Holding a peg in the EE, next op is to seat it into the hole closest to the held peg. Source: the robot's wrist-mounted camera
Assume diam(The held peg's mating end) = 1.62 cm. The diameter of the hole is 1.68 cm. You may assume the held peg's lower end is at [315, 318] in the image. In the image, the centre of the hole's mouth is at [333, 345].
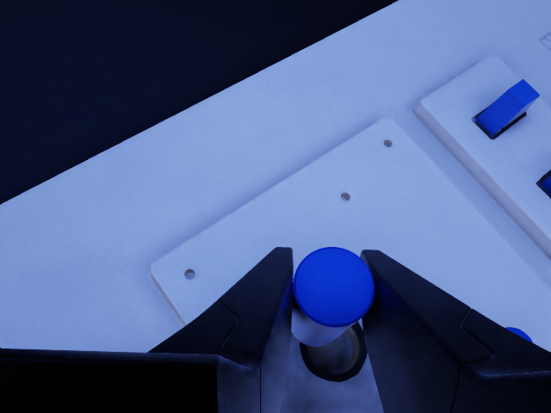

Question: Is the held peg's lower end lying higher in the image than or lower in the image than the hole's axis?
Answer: Higher

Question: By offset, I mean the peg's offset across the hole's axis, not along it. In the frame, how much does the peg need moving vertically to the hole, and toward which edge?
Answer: 6.2 mm, toward the bottom edge

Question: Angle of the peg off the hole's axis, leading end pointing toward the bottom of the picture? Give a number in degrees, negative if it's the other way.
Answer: -3

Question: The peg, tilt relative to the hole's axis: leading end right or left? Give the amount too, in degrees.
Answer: Right, 9 deg

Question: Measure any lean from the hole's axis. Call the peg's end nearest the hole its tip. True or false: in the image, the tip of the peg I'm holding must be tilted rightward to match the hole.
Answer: False
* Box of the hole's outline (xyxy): [307, 317, 360, 373]
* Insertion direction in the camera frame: [-0.15, 0.40, 0.91]
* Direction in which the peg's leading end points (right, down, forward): [0.01, 0.36, 0.93]
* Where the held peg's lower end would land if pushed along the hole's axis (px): [308, 324]
